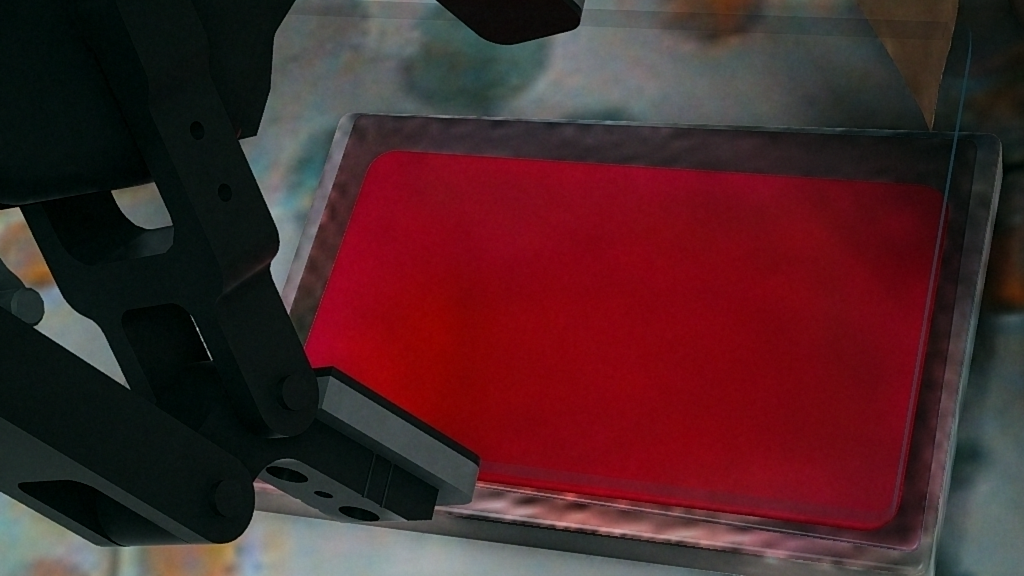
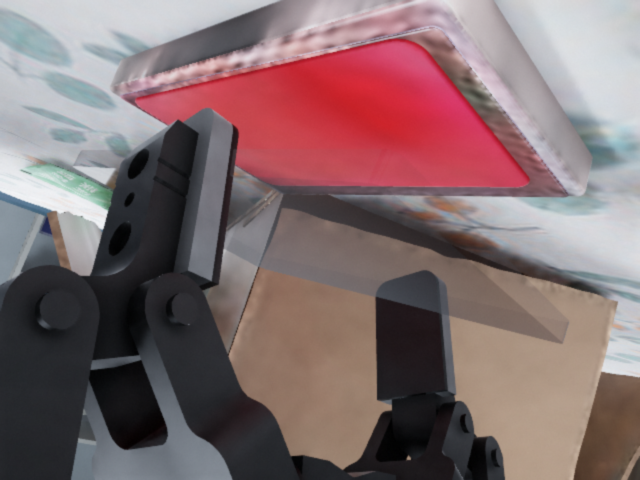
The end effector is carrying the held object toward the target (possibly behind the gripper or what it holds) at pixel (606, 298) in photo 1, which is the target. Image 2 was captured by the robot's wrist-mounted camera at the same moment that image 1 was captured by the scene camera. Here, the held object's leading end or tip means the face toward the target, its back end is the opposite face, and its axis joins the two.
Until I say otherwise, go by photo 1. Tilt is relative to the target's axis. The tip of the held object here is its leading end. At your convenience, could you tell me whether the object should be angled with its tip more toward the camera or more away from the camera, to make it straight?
Toward

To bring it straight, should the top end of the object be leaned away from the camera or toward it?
Lean it 5 degrees away from the camera.

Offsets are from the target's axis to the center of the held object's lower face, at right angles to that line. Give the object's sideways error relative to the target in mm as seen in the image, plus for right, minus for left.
-4.8 mm

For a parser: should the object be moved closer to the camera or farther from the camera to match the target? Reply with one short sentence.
It should be moved farther from the camera.
